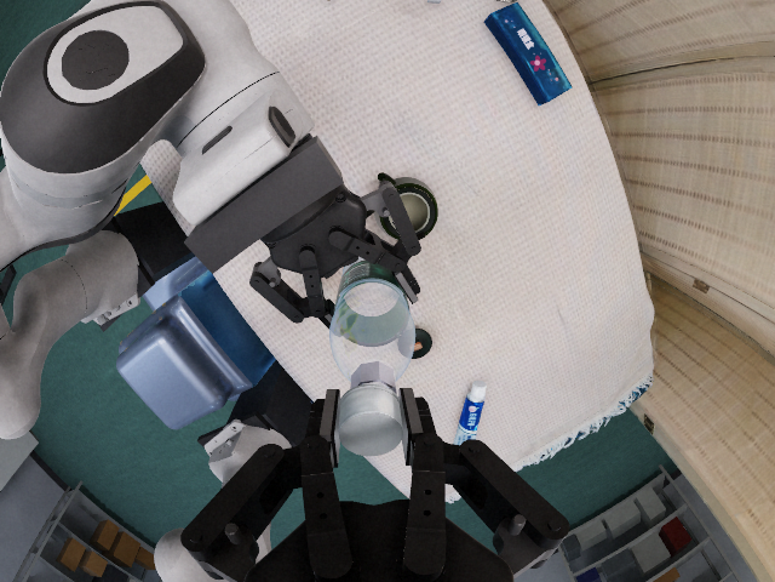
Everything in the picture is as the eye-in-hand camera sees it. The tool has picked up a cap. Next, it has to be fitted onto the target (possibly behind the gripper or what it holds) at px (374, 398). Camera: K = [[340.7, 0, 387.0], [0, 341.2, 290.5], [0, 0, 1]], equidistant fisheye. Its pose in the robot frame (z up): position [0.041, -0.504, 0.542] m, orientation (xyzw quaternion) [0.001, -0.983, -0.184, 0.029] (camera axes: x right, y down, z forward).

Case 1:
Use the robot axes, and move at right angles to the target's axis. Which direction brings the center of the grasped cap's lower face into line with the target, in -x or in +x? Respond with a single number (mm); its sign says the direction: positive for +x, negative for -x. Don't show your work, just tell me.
-2.5

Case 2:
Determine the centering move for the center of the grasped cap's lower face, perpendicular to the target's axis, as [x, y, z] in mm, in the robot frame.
[-2.5, -1.5, 0.0]

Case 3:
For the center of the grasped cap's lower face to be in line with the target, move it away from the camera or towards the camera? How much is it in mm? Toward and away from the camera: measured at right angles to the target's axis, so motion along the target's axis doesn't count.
towards, 1.5 mm

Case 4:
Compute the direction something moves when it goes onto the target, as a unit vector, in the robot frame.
[0.00, 0.00, -1.00]

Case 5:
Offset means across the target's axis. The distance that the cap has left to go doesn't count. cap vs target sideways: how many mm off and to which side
2.6 mm, left

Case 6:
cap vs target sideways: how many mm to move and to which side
2.6 mm, right
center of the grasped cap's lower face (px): [369, 408]
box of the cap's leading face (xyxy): [338, 383, 401, 430]
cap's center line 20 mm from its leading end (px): [370, 434]
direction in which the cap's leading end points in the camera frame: [-0.06, -0.37, 0.93]
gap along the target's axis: 6.5 mm
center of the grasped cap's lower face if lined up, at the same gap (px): [374, 406]
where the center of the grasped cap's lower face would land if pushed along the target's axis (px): [369, 400]
